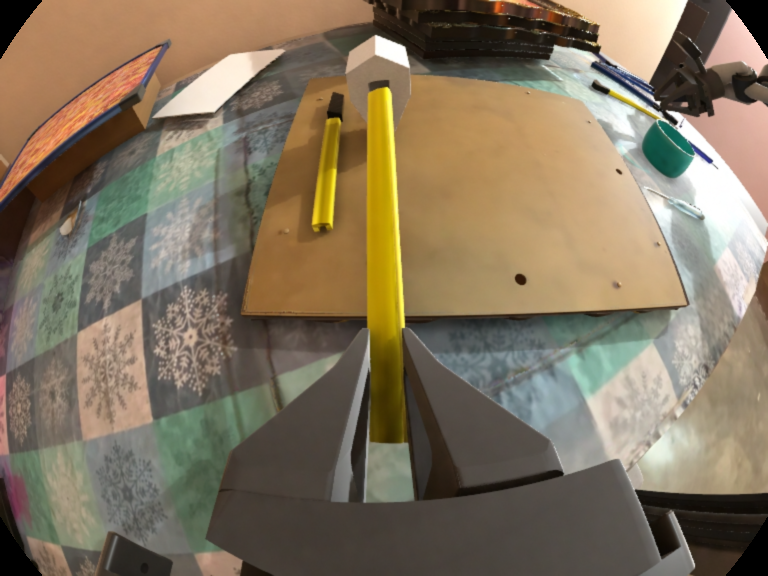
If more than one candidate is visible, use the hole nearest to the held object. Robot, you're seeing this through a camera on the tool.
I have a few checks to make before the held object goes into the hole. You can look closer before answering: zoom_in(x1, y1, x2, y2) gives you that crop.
zoom_in(330, 40, 440, 150)
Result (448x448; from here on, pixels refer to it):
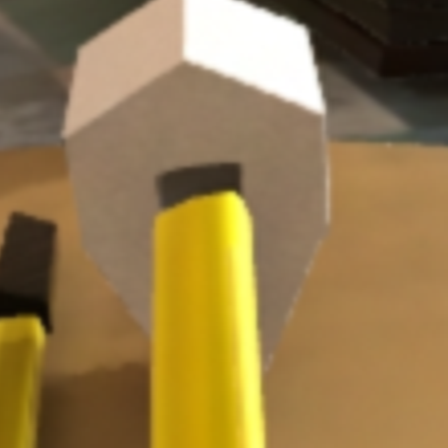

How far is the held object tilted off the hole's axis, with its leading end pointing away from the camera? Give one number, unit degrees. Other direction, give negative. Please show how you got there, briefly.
If it were straight, the held object would be seen about 28° from end-on
It's seen about 37° from end-on
Its rear end leans 37 - 28 = 9° farther from the camera, so its leading end points closer to the camera
So: -9

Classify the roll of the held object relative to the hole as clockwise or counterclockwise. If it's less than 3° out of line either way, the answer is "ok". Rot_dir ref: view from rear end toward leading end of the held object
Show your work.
Across its leading end, its midline runs from (159, 229) to (242, 202)
Matched to the hole, that would run from (155, 220) to (245, 212)
So it's rolled about 17° counterclockwise
So: counterclockwise

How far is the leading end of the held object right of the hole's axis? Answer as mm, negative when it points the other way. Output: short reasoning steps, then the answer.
Leading end at (200, 215), hole at (200, 185)
Gap along the axis ≈ 26.8 mm
Pushed straight in, it lands at (199, 142)
Its miss has a component of 0.5 px left
Scale that way ≈ 6.16 px/mm
Offset = 0.5 / 6.16 = 0.1 mm
So: -0.1

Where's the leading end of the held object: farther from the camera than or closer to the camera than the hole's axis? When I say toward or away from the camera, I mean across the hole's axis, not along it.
closer

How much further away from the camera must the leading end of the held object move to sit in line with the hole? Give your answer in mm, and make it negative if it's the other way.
8.3

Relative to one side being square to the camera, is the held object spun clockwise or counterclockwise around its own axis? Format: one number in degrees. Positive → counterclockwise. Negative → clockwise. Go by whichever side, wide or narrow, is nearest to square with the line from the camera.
21

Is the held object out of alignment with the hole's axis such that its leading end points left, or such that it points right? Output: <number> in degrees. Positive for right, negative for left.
0

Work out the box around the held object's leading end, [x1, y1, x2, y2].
[154, 191, 249, 244]

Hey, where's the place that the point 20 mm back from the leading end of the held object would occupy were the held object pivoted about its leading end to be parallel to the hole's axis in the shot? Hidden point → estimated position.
(201, 283)

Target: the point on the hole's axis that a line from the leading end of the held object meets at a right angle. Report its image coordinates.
(201, 262)

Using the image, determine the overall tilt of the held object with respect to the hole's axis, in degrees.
9
